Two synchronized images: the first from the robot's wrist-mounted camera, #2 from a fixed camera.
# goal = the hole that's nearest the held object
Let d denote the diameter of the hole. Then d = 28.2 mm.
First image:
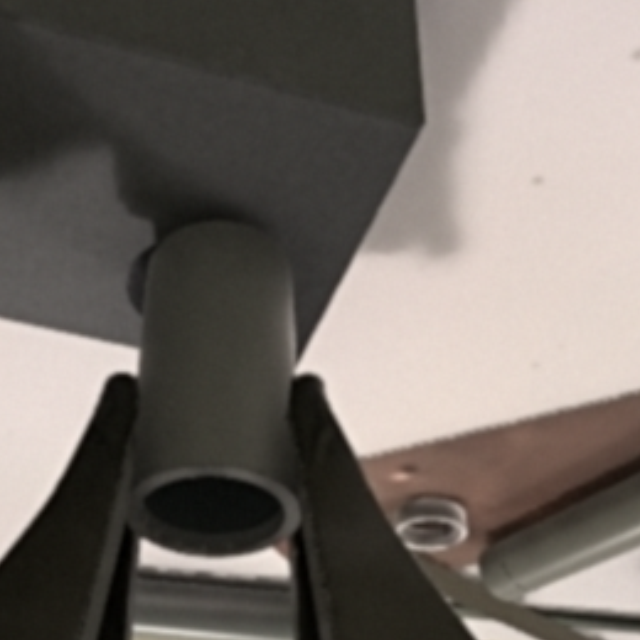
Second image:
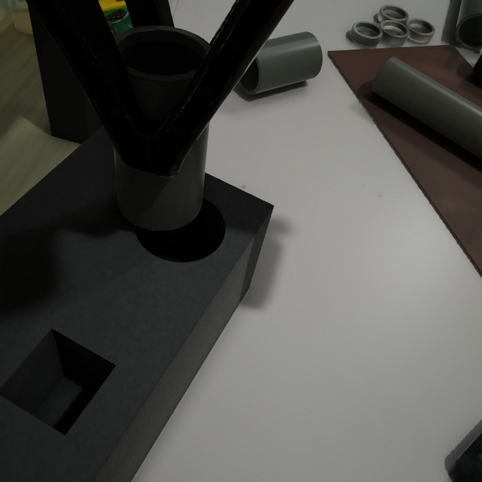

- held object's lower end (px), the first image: [219, 276]
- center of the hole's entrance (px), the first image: [198, 292]
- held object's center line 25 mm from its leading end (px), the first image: [216, 382]
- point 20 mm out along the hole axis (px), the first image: [187, 374]
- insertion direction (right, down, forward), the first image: [0.10, -0.82, 0.57]
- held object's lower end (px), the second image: [160, 200]
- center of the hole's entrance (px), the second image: [180, 225]
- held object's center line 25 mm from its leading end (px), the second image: [161, 136]
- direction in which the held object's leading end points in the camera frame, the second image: [-0.12, 0.66, 0.74]
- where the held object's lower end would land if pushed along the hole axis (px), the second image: [160, 208]
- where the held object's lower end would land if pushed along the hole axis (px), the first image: [220, 262]

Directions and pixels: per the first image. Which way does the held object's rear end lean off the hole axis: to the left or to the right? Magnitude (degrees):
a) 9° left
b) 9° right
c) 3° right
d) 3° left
c

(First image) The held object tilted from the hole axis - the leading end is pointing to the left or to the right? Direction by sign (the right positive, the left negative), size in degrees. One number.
-3

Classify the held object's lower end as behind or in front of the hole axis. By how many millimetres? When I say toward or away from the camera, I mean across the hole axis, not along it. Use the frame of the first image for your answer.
9 mm in front

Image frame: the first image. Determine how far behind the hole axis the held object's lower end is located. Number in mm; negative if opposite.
-9

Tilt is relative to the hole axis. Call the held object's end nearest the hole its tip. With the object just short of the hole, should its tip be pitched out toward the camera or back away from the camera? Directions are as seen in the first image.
Out toward the camera

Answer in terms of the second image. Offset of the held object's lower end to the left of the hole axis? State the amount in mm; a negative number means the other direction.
7

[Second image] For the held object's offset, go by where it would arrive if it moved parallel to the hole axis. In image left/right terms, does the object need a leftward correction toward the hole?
No
